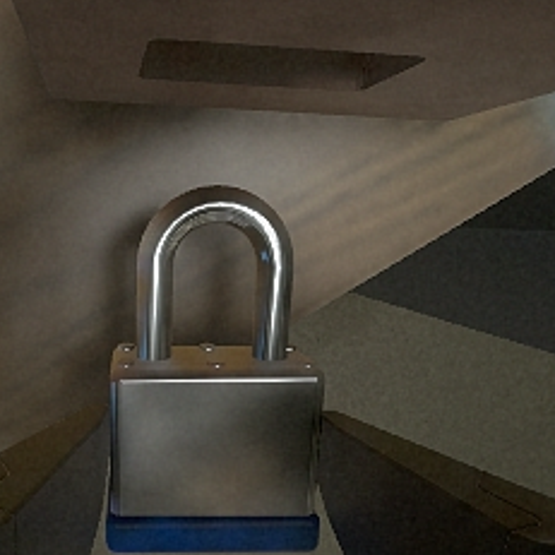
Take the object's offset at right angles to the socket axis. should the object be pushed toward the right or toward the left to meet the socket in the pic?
toward the right

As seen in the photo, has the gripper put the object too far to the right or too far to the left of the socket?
It has put it too far to the left.

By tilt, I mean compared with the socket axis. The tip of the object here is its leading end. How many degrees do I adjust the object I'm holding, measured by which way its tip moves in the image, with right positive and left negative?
2.0°

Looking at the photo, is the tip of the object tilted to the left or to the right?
To the left.

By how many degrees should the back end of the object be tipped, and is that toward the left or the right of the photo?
2.0°, toward the left.

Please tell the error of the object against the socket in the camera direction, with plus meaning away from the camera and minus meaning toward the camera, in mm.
+6.5 mm

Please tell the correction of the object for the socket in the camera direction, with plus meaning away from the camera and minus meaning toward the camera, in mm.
-6.5 mm

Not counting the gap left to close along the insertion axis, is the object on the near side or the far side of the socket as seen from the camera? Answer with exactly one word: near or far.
far
